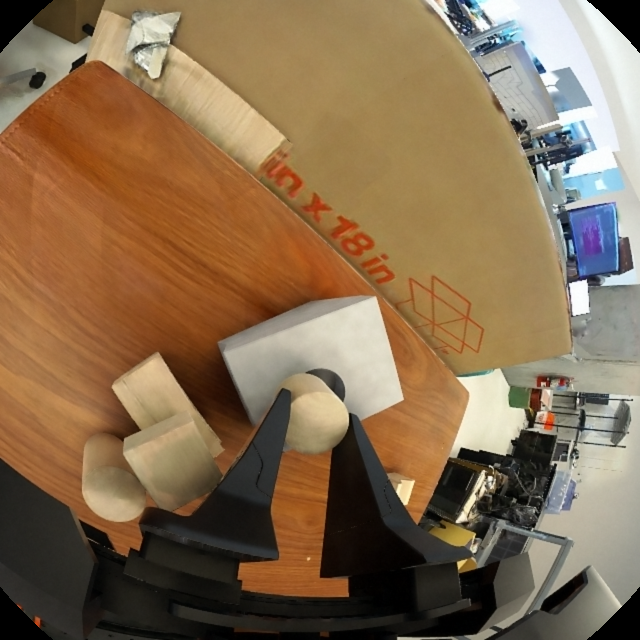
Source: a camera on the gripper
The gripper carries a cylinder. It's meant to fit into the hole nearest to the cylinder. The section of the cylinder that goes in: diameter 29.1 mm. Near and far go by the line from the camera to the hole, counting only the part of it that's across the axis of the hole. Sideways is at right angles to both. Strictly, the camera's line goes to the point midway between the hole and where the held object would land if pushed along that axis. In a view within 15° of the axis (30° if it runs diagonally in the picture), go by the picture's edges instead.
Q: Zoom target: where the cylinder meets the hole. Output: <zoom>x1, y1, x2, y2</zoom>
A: <zoom>220, 310, 380, 470</zoom>
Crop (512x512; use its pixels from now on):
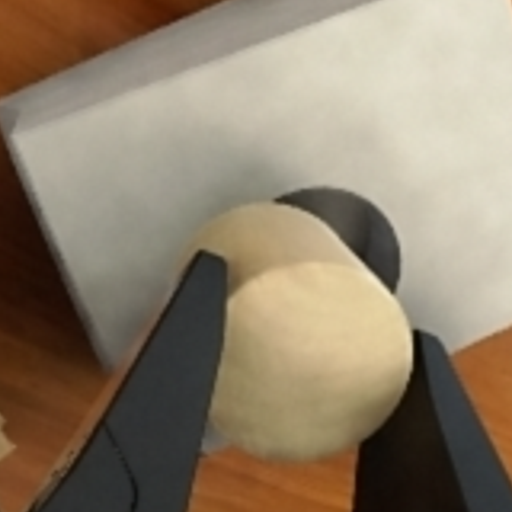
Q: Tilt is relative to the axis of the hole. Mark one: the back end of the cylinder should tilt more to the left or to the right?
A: left
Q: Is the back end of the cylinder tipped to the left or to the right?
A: right
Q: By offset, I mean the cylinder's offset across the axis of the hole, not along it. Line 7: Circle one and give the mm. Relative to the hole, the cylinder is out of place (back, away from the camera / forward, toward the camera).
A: Forward, toward the camera, 5.7 mm
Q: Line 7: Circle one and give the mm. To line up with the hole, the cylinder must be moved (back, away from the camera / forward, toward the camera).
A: Back, away from the camera, 5.7 mm
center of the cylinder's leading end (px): (262, 289)
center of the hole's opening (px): (316, 272)
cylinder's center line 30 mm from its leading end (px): (309, 367)
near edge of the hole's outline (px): (274, 199)
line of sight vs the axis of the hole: 24°
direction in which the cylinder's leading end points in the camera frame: [-0.26, -0.07, 0.96]
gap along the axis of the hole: 8.1 mm
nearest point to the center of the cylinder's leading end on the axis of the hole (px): (327, 288)
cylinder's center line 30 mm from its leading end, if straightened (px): (304, 372)
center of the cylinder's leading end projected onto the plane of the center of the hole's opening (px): (253, 272)
